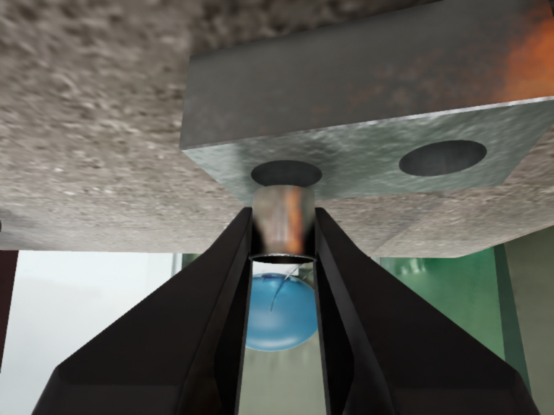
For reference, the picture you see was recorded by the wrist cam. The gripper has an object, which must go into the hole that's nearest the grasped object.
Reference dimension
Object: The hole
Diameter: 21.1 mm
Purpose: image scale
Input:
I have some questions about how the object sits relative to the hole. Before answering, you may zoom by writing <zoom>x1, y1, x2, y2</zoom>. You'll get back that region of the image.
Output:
<zoom>200, 150, 350, 300</zoom>
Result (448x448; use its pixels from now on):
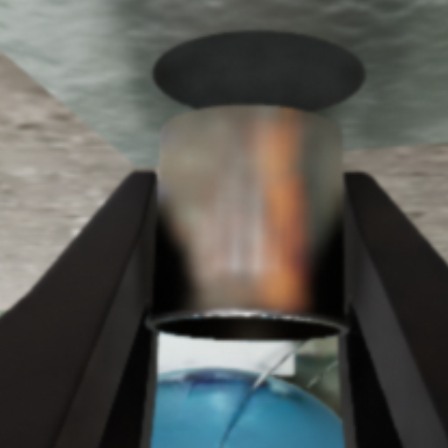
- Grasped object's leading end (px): (251, 134)
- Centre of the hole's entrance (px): (258, 78)
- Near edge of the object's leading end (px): (251, 104)
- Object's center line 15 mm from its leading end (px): (248, 276)
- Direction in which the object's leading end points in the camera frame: [0.03, -0.96, 0.27]
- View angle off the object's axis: 72°
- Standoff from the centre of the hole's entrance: 3.3 mm
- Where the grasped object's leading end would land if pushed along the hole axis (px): (252, 105)
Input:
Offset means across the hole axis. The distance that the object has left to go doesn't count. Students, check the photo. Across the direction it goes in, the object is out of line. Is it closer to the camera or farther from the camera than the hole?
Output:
Farther
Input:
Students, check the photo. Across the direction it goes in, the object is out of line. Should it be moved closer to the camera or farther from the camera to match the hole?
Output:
Closer
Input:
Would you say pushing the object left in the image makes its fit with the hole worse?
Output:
Yes
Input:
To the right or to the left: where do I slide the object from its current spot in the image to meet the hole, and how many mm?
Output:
To the right, 0.6 mm
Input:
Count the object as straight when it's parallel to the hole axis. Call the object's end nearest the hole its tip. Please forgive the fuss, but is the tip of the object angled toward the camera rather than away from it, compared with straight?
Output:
Yes
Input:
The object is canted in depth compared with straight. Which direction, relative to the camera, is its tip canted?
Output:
Toward the camera
